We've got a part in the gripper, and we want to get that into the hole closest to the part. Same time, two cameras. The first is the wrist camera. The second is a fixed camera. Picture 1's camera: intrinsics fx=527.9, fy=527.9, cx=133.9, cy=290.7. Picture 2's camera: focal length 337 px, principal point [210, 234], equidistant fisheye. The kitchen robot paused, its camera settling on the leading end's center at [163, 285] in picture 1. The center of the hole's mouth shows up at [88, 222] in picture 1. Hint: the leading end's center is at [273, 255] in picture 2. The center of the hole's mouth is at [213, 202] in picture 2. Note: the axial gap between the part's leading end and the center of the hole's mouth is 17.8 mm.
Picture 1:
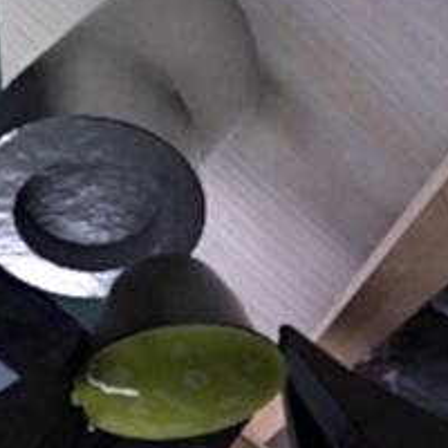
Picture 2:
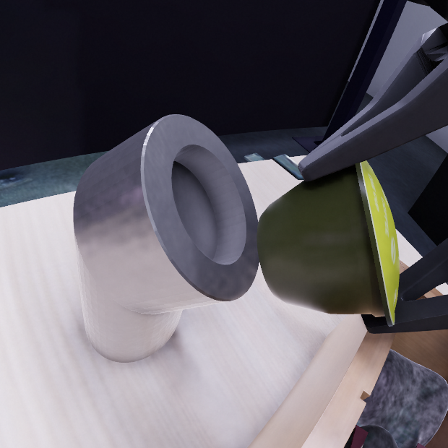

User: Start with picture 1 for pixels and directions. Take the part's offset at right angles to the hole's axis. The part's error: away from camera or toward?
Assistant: Away from the camera.

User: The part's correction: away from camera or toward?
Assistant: Toward the camera.

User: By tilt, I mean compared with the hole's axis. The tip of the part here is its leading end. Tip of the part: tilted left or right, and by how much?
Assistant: Left by 4°

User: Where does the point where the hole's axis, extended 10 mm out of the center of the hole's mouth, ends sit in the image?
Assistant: [87, 245]

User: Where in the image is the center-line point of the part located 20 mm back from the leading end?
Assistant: [172, 341]

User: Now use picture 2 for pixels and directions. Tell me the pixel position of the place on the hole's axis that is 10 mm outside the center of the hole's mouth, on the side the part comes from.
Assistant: [237, 193]

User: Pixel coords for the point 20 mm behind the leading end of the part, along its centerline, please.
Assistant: [333, 243]

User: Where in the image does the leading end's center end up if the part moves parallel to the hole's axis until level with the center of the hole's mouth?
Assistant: [228, 267]

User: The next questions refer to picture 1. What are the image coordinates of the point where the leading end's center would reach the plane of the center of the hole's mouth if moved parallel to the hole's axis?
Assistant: [161, 242]

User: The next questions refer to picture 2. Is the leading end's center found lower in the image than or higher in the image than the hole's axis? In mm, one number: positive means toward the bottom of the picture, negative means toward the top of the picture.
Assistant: 23.3

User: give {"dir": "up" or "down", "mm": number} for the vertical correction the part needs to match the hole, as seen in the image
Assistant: {"dir": "up", "mm": 23.3}
